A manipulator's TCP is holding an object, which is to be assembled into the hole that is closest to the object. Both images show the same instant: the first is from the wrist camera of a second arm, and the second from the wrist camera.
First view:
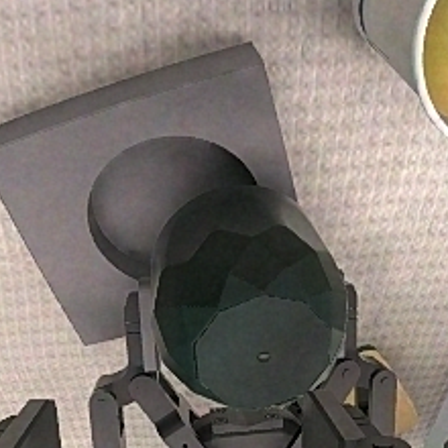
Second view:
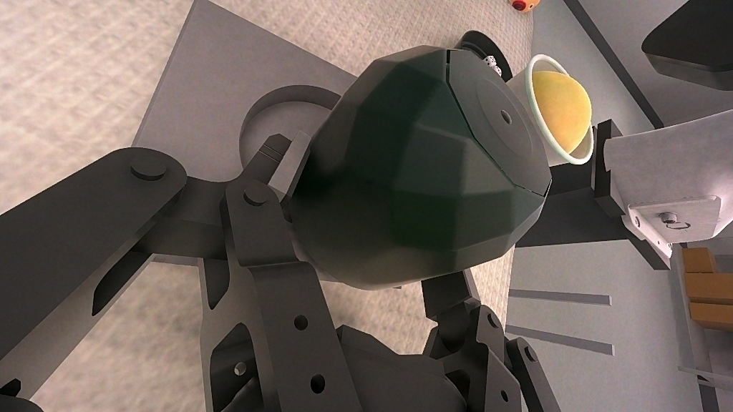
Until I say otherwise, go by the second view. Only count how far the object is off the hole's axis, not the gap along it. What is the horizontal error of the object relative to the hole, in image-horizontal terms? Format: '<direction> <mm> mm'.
right 17.7 mm
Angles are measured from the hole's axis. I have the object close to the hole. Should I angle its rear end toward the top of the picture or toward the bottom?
Bottom
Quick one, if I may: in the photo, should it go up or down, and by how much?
Up, 27.1 mm
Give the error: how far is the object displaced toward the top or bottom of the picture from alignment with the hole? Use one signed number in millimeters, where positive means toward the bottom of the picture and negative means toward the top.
+27.1 mm
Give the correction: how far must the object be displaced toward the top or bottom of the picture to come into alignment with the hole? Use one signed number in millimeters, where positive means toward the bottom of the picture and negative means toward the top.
-27.1 mm
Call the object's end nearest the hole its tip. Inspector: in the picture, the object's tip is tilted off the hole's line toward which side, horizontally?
Left
